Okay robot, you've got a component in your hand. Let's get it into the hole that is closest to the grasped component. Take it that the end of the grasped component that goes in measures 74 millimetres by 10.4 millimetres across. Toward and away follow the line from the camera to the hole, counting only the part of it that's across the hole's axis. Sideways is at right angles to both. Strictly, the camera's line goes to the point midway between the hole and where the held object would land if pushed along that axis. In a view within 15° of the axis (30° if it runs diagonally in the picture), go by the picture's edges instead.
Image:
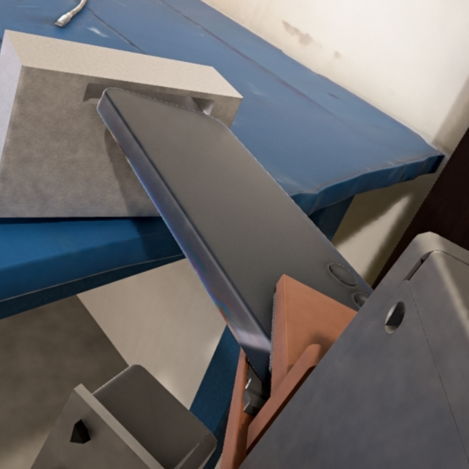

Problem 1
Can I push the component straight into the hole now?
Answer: No. Roll the component 8.2° counterclockwise, as seen from its rear end. Then push it straight in.

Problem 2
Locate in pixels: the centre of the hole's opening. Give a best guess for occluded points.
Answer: [153, 101]

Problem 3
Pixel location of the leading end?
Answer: [159, 109]

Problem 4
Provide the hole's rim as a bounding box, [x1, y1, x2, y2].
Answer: [82, 82, 215, 117]

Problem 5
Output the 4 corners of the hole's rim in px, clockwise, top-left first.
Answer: [87, 82], [215, 100], [208, 117], [82, 102]

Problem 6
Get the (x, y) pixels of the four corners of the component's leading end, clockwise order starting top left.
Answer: [109, 84], [210, 114], [202, 130], [100, 103]

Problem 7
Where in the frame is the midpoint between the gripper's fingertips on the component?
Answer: [299, 324]

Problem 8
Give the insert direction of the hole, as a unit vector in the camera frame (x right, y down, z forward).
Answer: [-0.46, -0.56, 0.69]

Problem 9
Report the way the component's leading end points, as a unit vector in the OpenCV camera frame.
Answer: [-0.46, -0.56, 0.69]

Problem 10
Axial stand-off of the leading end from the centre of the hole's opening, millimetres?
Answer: 9.0 mm

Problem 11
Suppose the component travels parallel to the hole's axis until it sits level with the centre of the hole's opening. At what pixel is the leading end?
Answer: [152, 100]

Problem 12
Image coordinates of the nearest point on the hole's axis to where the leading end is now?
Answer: [159, 109]
